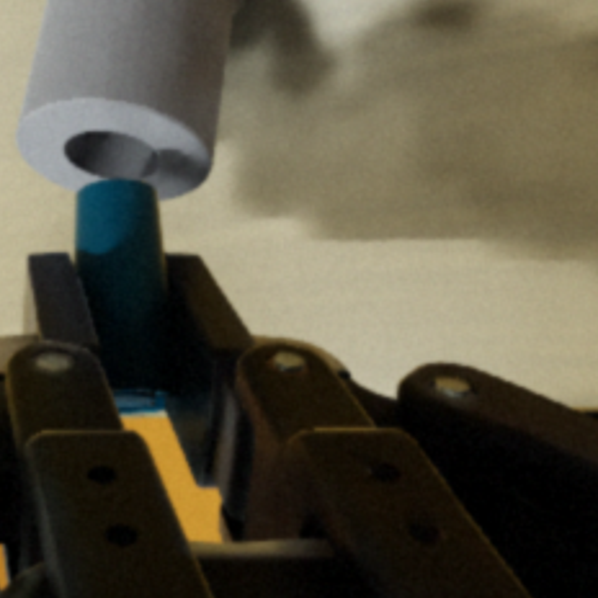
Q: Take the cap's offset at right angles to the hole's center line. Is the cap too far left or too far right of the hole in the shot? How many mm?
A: Right, 1.9 mm

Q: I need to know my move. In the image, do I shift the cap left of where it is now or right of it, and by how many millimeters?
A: Left of it, 1.9 mm

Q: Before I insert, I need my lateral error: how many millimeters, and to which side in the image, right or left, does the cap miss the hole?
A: 1.9 mm, right

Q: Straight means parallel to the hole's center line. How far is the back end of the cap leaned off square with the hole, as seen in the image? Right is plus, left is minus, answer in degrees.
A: 11.2°

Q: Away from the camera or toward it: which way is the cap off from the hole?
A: toward

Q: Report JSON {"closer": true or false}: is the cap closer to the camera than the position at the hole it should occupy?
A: {"closer": true}

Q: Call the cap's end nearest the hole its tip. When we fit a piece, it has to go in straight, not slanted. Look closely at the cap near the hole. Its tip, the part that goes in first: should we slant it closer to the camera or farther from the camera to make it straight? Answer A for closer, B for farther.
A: B

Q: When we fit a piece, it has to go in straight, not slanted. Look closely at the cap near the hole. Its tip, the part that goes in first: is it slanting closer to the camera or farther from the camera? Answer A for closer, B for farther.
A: A

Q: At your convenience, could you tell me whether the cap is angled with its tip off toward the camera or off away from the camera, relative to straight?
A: Toward
